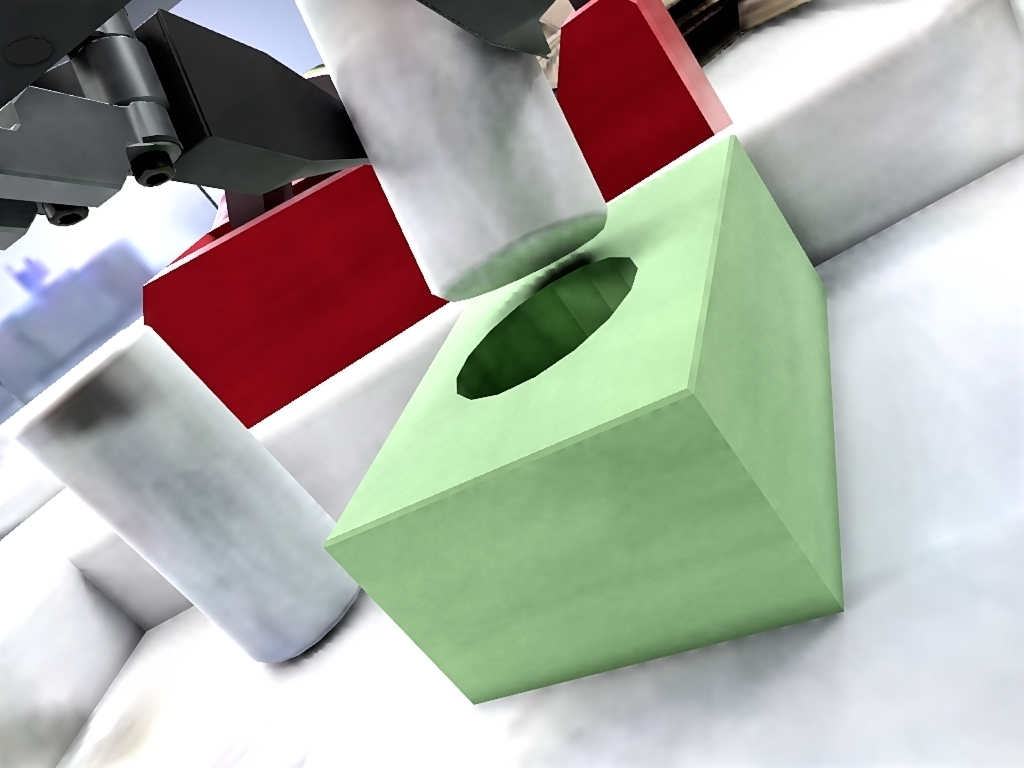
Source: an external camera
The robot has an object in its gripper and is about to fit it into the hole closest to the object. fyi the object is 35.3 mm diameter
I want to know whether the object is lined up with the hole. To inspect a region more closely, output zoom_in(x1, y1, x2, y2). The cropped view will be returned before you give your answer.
zoom_in(290, 0, 880, 590)
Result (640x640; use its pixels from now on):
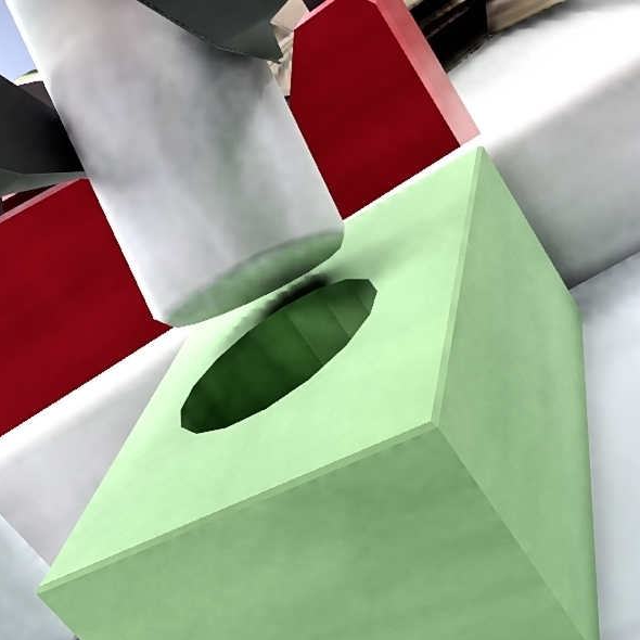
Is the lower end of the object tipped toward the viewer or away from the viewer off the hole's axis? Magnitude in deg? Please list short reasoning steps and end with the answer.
If it were straight, the object would be seen about 76° from end-on
It's seen about 98° from end-on
Its top leans 98 - 76 = 22° away from the viewer, so its lower end points toward the viewer
Answer: 22° toward
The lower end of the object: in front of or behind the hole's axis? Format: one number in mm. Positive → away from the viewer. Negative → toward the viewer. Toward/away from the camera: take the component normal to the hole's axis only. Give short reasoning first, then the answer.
Lower end at [256, 287], hole at [274, 352]
Gap along the axis ≈ 7.4 mm
Pushed straight in, it lands at [280, 320]
Its miss has a component of 22.4 px away from the viewer
Scale that way ≈ 1.8 px/mm
Offset = 22.4 / 1.8 = 12.4 mm
Answer: 12.4
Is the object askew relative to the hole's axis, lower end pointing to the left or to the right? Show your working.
Lower end at [256, 287]
50 mm back along its center line: [132, 23]
If it were straight, that would be at [68, 28]
The difference has a component of 59.6 px to the right
At about 6.23 px/mm, that's 59.6 / 6.23 = 9.6 mm
Its top leans asin(9.6 / 50) = 11° that way, so its lower end points to the left
Answer: Left
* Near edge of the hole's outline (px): [298, 387]
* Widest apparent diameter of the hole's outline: 236 px
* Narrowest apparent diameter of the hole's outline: 74 px
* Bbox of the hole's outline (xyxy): [180, 278, 377, 433]
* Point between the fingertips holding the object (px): [190, 107]
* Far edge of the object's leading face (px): [256, 301]
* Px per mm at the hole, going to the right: 6.2
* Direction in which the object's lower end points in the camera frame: [0.42, 0.91, -0.03]
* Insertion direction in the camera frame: [0.58, 0.74, 0.34]
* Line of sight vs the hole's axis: 72°
